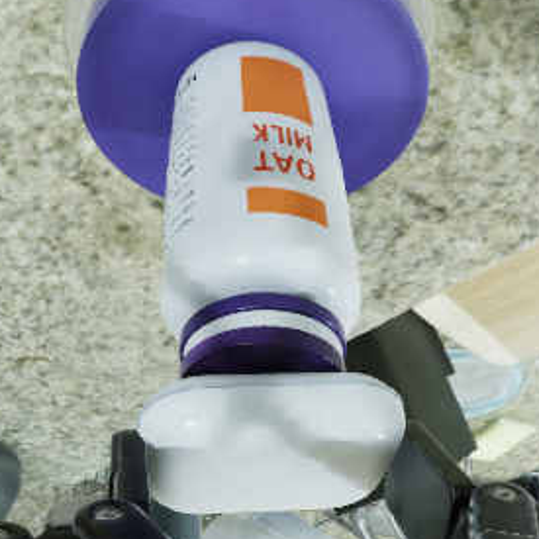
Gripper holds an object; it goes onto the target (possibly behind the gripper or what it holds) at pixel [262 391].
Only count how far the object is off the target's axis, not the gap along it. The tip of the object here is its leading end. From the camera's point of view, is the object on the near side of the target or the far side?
The far side.
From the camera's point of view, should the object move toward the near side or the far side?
Toward the near side.
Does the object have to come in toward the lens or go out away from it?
in
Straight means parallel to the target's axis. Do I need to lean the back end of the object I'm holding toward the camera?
No.
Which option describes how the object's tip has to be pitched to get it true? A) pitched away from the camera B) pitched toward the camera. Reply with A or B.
B
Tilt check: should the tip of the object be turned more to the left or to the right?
right
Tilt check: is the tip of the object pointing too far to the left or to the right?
left
